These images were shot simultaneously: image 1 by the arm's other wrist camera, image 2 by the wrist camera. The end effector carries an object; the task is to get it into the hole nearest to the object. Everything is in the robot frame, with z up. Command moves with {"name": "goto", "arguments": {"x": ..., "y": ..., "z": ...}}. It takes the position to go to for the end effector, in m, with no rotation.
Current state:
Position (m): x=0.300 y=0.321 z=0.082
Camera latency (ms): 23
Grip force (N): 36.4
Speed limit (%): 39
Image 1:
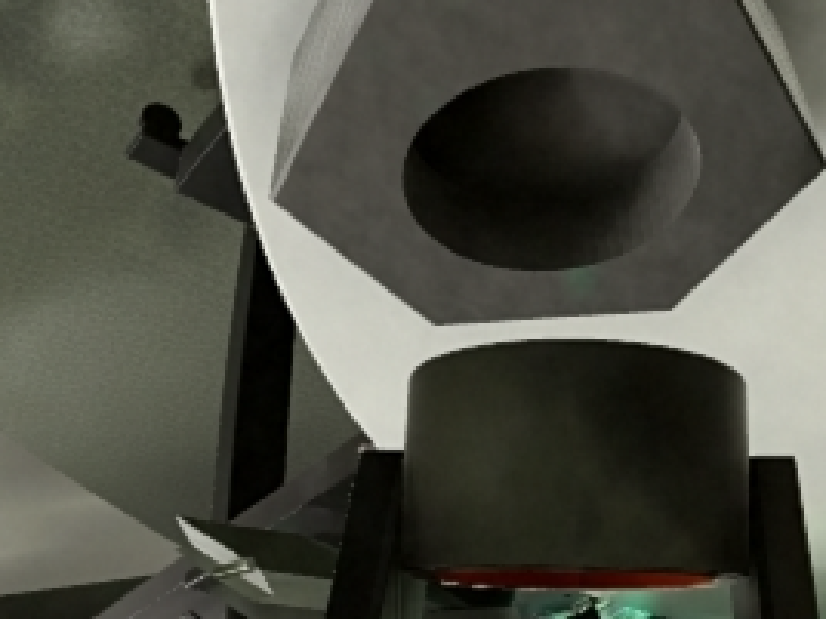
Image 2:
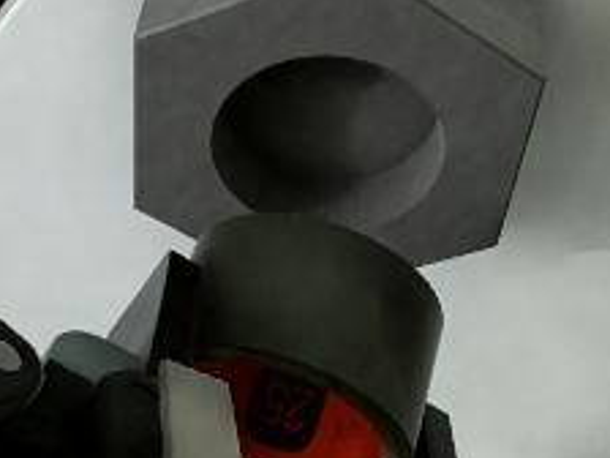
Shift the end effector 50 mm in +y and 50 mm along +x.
{"name": "goto", "arguments": {"x": 0.350, "y": 0.371, "z": 0.082}}

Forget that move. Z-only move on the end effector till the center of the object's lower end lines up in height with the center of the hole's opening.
{"name": "goto", "arguments": {"x": 0.300, "y": 0.321, "z": 0.046}}

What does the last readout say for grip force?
36.4 N
